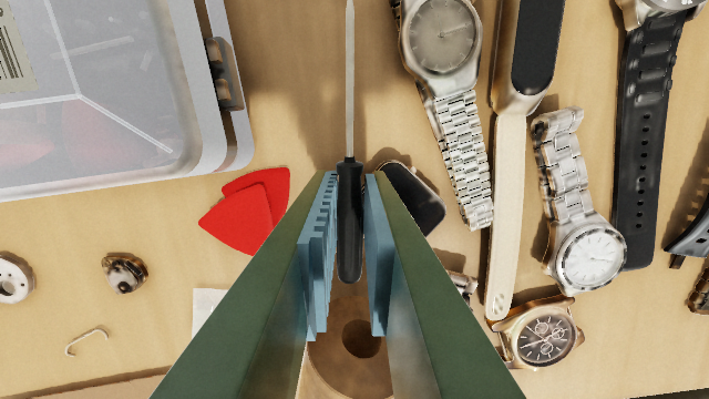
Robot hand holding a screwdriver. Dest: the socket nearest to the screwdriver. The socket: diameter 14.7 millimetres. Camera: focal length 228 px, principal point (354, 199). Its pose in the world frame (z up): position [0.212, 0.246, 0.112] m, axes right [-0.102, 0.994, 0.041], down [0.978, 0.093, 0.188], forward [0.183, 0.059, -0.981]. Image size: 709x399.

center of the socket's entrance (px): (361, 337)
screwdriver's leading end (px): (349, 277)
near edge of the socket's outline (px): (357, 357)
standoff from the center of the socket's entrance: 11.1 mm
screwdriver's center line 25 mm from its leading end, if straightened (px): (360, 224)
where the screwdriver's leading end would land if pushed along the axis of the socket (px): (345, 297)

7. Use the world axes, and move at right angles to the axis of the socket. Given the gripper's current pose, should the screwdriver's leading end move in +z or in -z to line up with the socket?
+z

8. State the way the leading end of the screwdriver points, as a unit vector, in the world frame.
[0.97, 0.10, -0.21]

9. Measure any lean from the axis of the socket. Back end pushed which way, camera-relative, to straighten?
Away from the camera.

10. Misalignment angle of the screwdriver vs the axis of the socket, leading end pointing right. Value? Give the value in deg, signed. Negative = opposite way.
9.5

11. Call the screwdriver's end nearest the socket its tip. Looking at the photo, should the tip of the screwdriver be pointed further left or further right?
It should be pointed further left.

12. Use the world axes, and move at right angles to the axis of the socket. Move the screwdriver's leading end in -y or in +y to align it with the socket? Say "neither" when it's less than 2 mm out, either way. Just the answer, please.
+y

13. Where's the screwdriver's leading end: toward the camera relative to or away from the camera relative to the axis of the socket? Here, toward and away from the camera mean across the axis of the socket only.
away

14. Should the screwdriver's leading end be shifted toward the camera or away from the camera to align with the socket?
toward

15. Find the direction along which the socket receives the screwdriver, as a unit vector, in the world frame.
[0.98, -0.07, -0.21]
